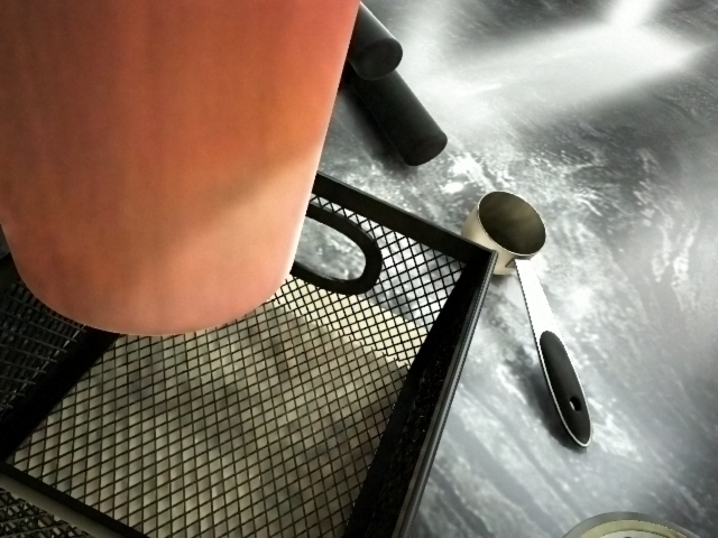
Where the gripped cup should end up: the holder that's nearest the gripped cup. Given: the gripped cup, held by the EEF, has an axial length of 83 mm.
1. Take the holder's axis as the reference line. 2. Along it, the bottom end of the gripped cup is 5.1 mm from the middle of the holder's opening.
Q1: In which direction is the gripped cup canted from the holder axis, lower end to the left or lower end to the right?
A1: Right
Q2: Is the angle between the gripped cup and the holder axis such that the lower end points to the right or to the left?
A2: Right
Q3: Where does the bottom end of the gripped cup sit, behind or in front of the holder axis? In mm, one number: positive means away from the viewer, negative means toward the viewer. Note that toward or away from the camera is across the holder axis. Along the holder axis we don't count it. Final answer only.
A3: 7.4
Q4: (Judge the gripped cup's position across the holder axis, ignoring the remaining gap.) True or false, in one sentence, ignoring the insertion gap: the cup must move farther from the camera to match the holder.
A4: False, it must not move farther from the camera.
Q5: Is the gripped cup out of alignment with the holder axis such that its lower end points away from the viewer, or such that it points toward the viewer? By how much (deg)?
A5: 7 degrees toward
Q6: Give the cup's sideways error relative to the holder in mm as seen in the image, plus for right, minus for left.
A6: -20.6 mm
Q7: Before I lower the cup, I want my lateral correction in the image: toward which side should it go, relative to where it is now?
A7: The right.
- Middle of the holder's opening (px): [251, 303]
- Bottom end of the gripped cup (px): [162, 249]
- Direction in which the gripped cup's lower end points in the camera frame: [-0.16, 0.78, 0.61]
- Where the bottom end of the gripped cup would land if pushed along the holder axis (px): [161, 265]
